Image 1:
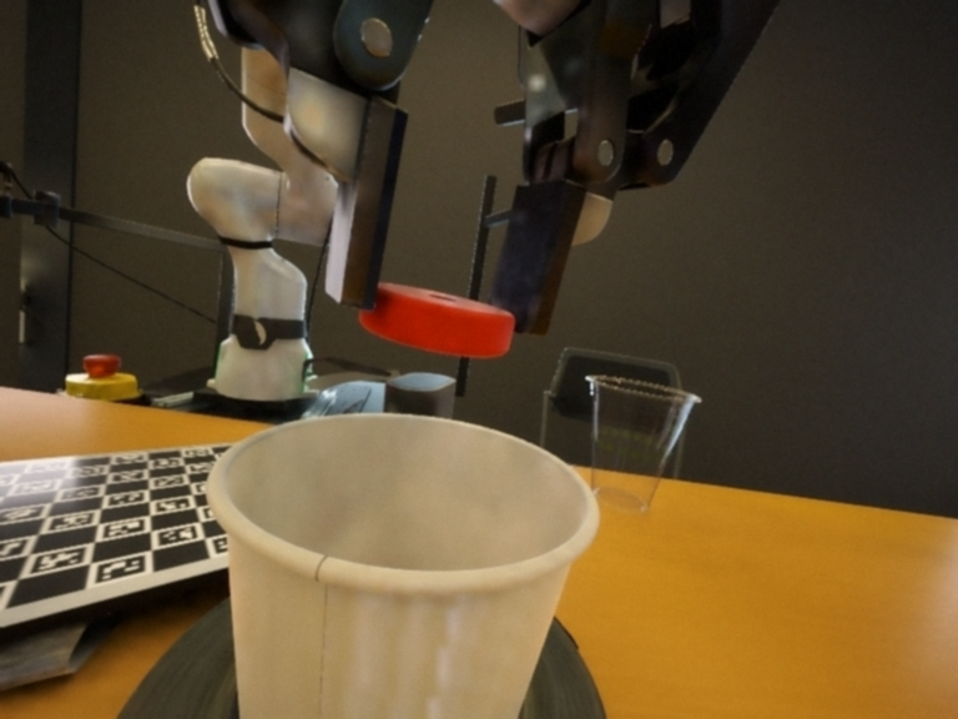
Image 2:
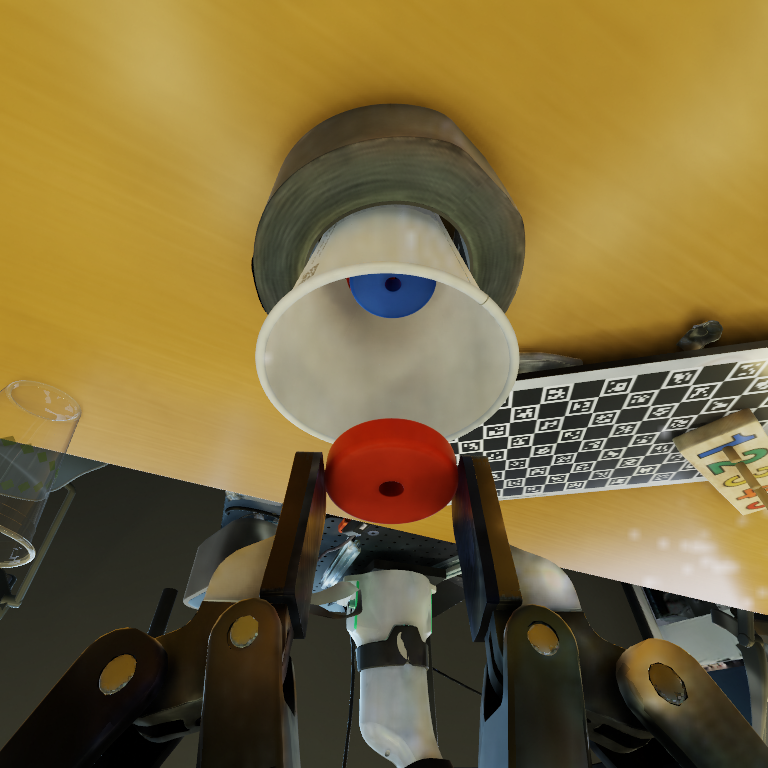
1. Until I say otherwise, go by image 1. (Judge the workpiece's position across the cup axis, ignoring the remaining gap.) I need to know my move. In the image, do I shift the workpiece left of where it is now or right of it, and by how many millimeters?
Right of it, 1 mm

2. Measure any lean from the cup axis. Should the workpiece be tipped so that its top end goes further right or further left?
left

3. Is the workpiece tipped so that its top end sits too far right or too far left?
right

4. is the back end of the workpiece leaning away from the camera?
no

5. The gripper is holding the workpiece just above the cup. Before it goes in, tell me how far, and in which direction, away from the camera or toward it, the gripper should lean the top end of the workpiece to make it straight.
6 degrees, away from the camera

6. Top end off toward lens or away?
toward
